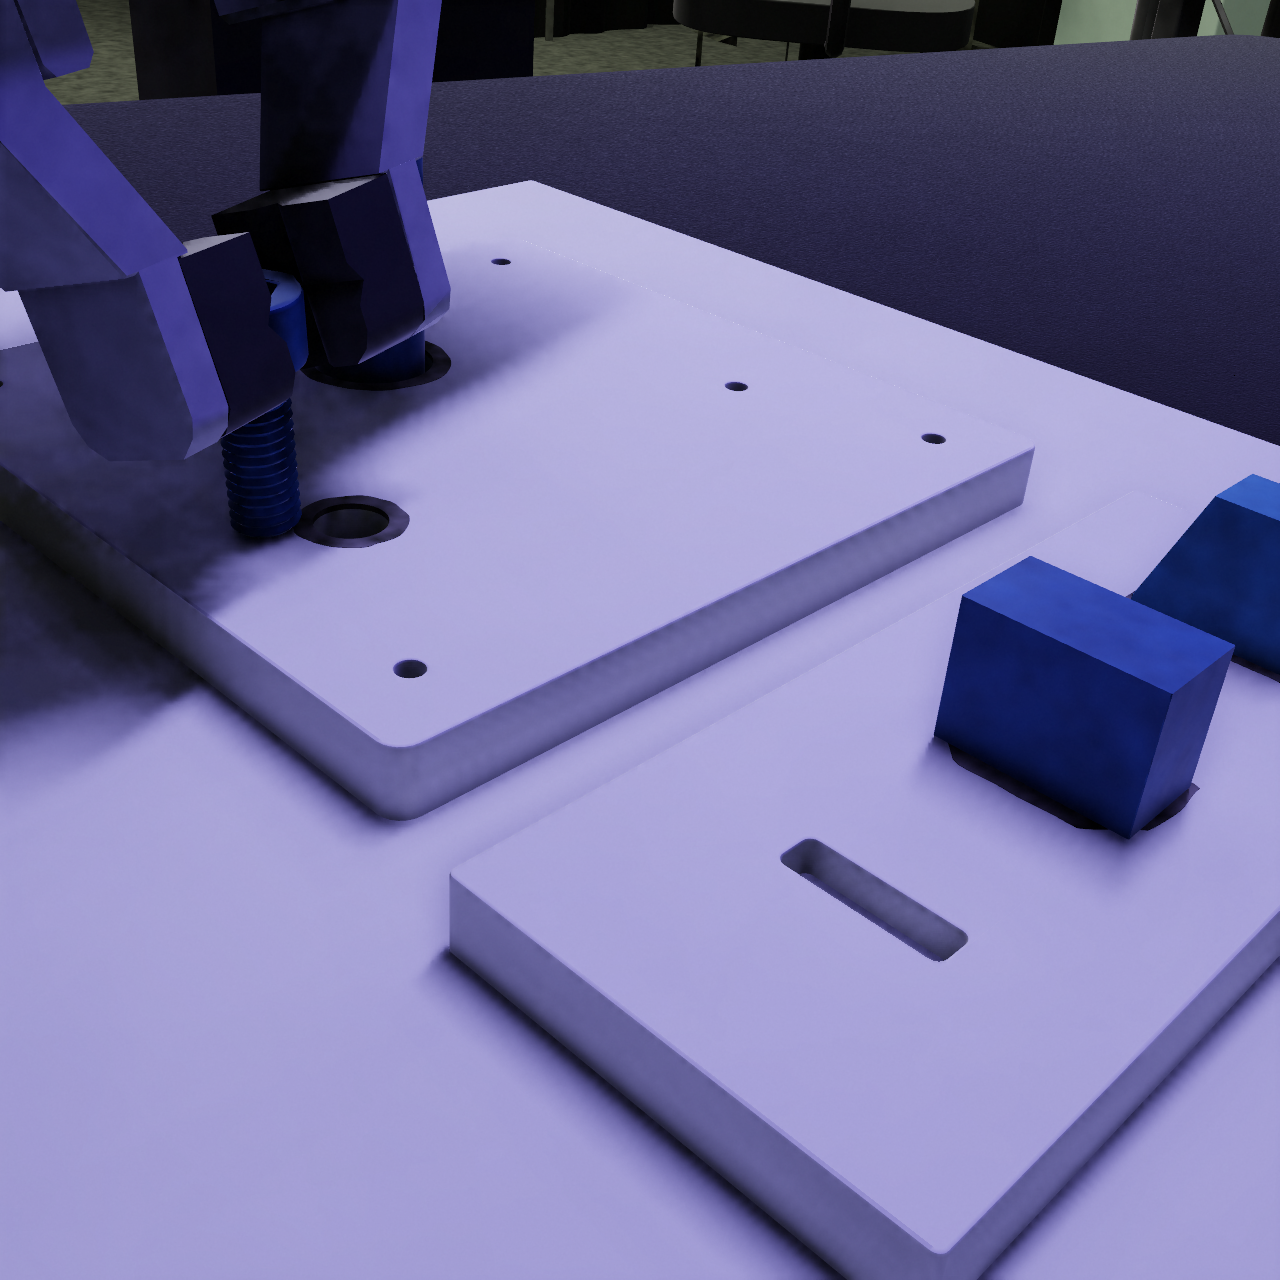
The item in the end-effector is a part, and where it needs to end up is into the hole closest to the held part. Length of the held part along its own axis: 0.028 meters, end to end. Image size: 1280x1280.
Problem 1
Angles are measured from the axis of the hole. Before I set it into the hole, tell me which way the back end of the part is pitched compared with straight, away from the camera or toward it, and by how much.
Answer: Toward the camera by 3°
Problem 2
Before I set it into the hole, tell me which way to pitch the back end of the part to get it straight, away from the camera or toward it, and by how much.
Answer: Away from the camera by 3°
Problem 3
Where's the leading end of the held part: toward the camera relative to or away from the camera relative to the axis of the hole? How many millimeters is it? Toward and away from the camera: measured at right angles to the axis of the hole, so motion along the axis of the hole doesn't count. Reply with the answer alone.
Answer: 0.4 mm toward
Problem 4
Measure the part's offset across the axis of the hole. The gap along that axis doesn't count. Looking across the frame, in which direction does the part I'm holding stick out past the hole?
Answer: To the left.
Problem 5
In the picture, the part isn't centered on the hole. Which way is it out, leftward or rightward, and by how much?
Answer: Leftward, 9.5 mm
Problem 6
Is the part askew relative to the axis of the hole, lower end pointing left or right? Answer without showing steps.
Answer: right
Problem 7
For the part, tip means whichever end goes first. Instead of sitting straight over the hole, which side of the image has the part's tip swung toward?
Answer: Right
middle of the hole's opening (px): [351, 520]
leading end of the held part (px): [266, 520]
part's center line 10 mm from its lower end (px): [258, 443]
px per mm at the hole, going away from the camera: 4.0
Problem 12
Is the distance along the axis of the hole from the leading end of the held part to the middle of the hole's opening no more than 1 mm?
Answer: yes
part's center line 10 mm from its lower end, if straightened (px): [260, 440]
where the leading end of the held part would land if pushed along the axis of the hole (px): [266, 525]
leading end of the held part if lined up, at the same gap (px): [350, 515]
